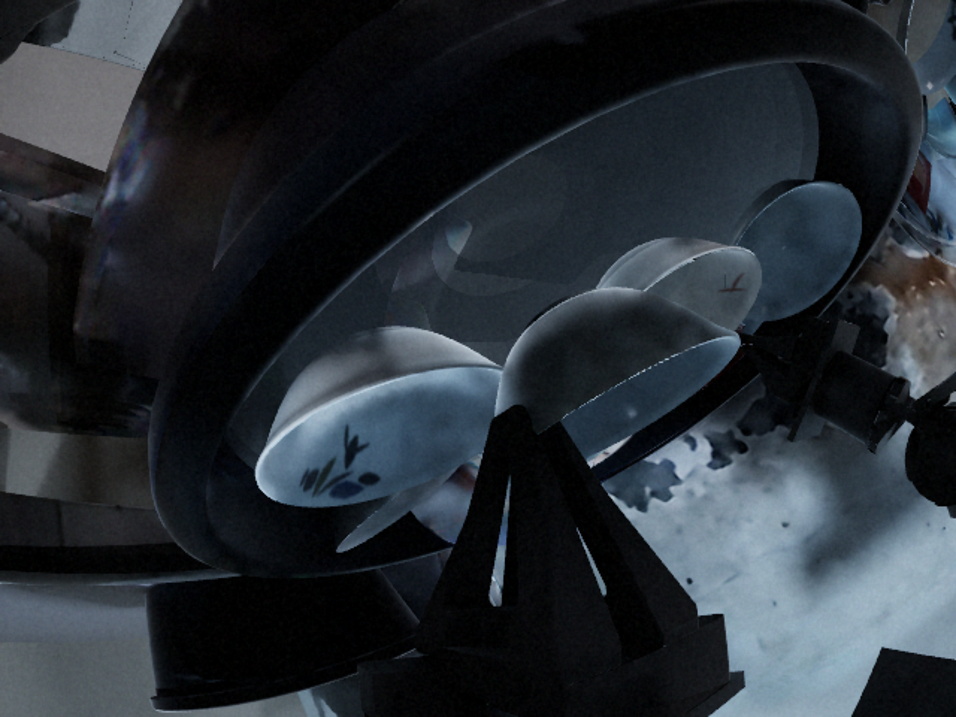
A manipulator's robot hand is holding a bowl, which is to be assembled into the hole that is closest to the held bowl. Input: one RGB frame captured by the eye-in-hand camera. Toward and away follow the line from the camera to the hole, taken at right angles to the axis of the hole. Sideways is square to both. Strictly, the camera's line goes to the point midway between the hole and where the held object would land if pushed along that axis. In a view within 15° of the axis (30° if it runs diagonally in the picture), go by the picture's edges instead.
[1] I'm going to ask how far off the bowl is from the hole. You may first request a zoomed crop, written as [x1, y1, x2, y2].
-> [280, 10, 690, 420]
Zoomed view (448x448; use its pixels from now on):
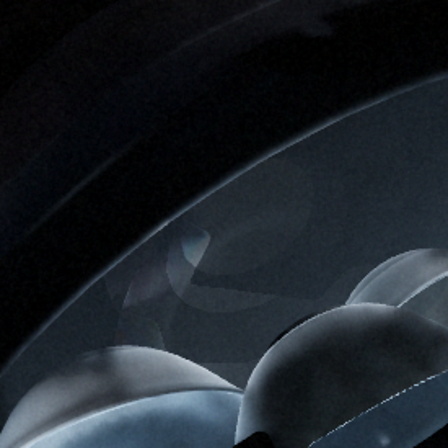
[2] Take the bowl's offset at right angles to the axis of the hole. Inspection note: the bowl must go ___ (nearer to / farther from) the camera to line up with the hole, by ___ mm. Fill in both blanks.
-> Nearer to, 8 mm
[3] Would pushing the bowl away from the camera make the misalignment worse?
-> Yes
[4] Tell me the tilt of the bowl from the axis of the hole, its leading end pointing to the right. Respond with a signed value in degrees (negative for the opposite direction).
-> +2
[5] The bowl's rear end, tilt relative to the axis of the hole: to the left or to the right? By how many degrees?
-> Left, 2°
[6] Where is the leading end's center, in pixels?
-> [312, 341]
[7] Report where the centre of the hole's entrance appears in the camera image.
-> [263, 242]
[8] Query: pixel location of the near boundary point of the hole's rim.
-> [219, 179]
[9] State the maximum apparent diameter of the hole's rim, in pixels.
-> 200 px
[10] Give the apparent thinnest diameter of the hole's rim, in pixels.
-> 128 px
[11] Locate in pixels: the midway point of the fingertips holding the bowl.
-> [262, 439]
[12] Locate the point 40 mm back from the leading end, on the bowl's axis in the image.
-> [363, 430]
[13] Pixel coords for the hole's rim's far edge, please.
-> [293, 287]
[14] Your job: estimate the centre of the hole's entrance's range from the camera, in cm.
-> 20.3 cm
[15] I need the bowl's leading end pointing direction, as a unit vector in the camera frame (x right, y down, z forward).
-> [-0.38, -0.82, 0.43]
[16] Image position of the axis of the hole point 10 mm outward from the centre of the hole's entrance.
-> [274, 257]
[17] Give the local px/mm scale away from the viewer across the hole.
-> 1.5
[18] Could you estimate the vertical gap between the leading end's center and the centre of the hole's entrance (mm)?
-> 47 mm
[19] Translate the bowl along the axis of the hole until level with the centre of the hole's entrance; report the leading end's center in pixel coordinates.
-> [258, 260]
